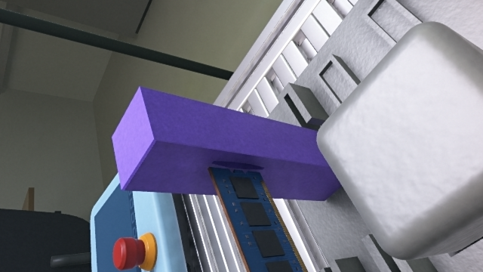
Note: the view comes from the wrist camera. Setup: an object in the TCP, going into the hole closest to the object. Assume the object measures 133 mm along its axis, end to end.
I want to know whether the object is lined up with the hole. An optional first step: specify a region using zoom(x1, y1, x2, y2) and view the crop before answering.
zoom(180, 100, 350, 270)
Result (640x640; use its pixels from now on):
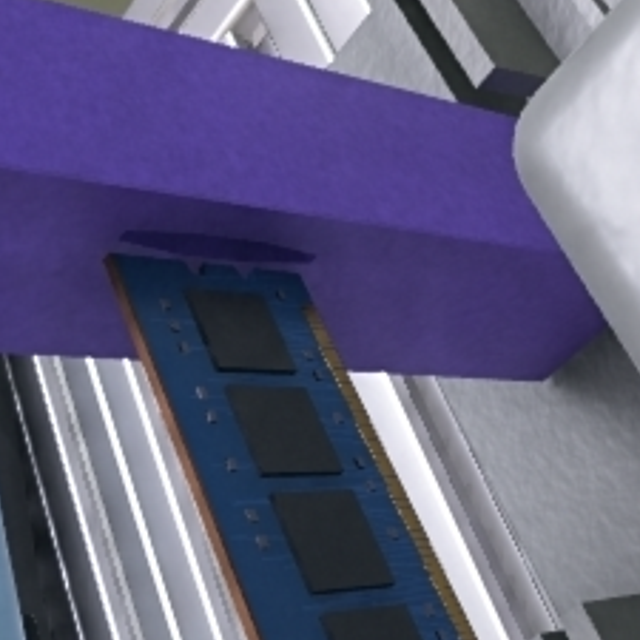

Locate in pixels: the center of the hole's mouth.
(223, 248)

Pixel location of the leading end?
(206, 266)

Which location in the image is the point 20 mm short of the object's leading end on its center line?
(267, 404)

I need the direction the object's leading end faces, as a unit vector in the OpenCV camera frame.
[-0.35, -0.73, 0.59]

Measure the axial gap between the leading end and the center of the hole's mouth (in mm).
1.4

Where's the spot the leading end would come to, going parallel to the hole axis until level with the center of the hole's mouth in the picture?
(202, 257)

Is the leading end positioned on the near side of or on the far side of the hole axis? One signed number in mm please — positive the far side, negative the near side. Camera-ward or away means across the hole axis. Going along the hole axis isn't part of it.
0.1

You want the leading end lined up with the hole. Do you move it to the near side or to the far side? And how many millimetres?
0.1 mm to the near side
